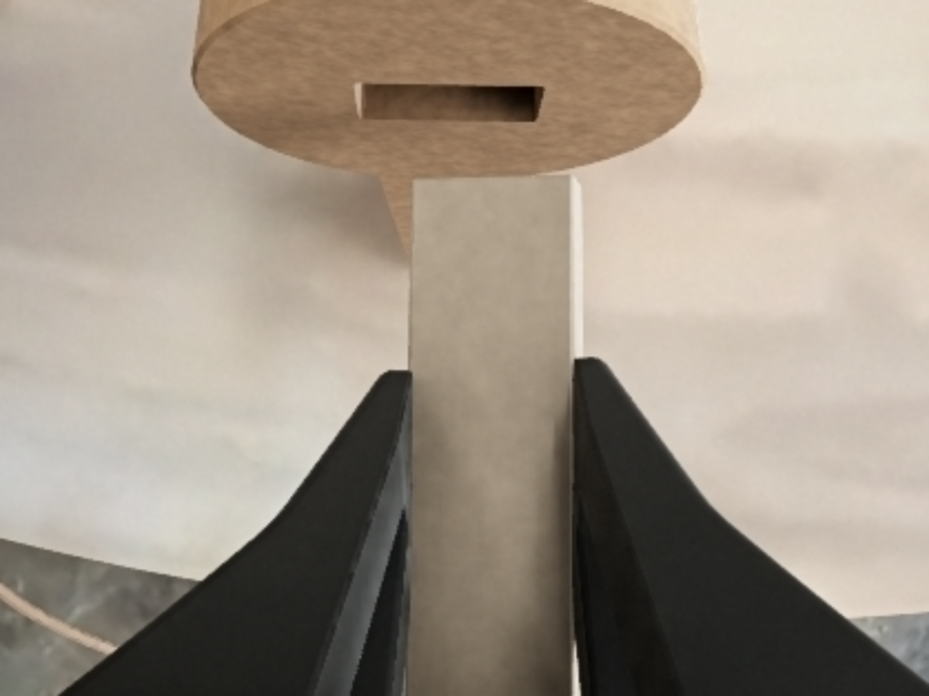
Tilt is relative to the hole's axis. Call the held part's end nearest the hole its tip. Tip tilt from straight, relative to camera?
7° toward the camera.
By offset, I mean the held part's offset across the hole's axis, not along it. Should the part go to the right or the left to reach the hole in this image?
The left
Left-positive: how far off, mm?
-5.5 mm
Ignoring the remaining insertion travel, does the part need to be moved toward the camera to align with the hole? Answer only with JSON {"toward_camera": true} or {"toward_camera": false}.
{"toward_camera": true}
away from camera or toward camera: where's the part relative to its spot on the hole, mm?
away from camera, 1.9 mm
